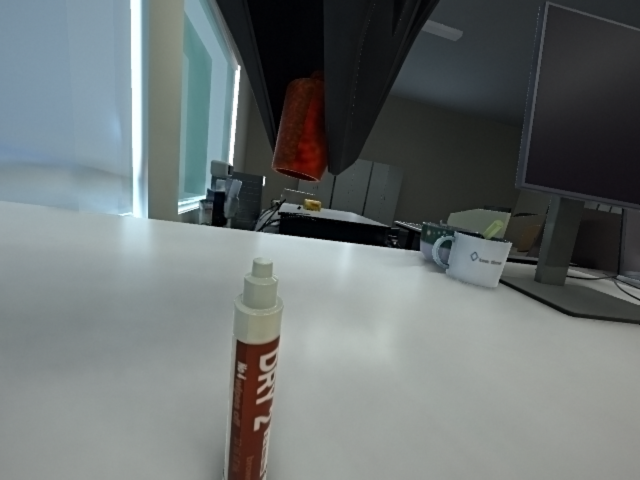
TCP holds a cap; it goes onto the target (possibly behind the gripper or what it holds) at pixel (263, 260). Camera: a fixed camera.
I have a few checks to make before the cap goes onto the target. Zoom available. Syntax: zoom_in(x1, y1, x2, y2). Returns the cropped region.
zoom_in(120, 30, 410, 320)
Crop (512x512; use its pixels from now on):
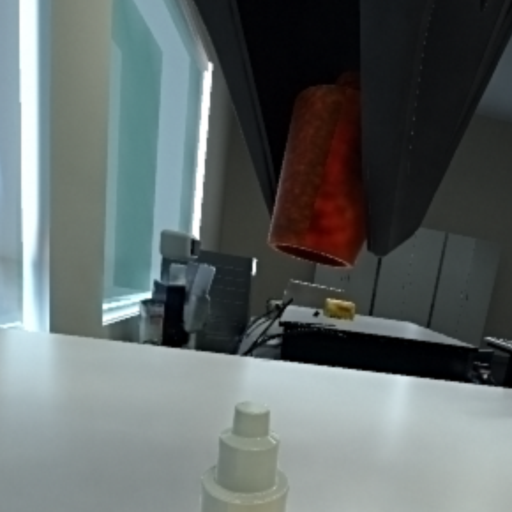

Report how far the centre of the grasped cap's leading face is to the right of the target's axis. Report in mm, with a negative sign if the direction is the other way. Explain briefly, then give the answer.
Leading end at [311, 256], target at [252, 406]
Gap along the axis ≈ 29.2 mm
Pushed straight on, it lands at [288, 423]
Its miss has a component of 38.2 px to the right
Scale that way ≈ 5.47 px/mm
Offset = 38.2 / 5.47 = 7.0 mm
So: 7.0

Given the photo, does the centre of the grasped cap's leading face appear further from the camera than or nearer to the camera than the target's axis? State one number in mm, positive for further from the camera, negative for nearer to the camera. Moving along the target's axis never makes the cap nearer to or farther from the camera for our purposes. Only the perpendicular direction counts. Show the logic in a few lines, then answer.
Leading end at [311, 256], target at [252, 406]
Gap along the axis ≈ 29.2 mm
Pushed straight on, it lands at [288, 423]
Its miss has a component of 13.4 px nearer to the camera
Scale that way ≈ 1.84 px/mm
Offset = 13.4 / 1.84 = 7.3 mm
So: -7.3

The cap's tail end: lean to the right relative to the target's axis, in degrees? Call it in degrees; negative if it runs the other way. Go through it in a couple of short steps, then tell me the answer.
Leading end at [311, 256]
20 mm back along its center line: [341, 131]
If it were straight, that would be at [329, 123]
The difference has a component of 13.5 px to the right
At about 6.47 px/mm, that's 13.5 / 6.47 = 2.1 mm
Its tail end leans asin(2.1 / 20) = 6° that way, so its leading end points to the left
So: 6

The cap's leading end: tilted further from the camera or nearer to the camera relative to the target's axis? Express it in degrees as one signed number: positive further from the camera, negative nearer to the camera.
-5

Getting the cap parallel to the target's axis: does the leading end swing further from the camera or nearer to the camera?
further
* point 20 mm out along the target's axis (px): [264, 303]
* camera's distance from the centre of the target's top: 8.1 cm
